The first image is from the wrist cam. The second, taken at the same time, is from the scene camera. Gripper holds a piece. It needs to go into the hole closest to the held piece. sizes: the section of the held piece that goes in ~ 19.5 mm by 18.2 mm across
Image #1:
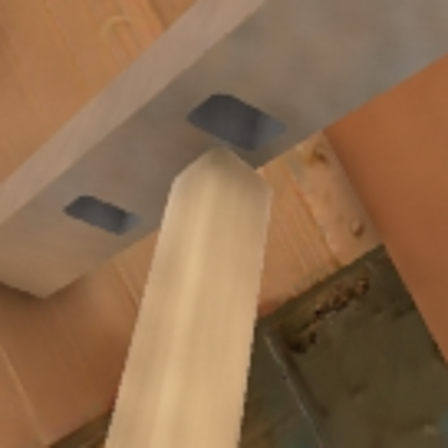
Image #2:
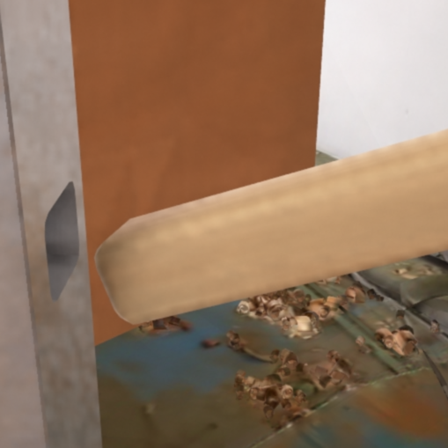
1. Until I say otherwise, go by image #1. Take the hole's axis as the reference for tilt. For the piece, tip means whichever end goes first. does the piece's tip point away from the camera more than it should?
yes
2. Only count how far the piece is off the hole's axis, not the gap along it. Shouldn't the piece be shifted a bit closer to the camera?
Yes
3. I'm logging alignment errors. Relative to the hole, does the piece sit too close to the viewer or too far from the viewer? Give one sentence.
It sits too far from the viewer.
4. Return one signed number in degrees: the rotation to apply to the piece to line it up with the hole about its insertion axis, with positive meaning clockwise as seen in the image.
-8
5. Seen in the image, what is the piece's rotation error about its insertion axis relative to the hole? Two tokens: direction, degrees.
clockwise 8
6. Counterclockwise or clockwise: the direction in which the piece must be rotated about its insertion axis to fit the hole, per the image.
counterclockwise
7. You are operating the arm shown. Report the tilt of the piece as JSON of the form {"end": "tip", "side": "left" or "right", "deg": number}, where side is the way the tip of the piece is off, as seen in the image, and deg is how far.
{"end": "tip", "side": "left", "deg": 2}
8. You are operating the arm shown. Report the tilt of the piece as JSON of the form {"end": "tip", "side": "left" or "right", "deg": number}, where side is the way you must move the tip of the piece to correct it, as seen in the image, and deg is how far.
{"end": "tip", "side": "right", "deg": 2}
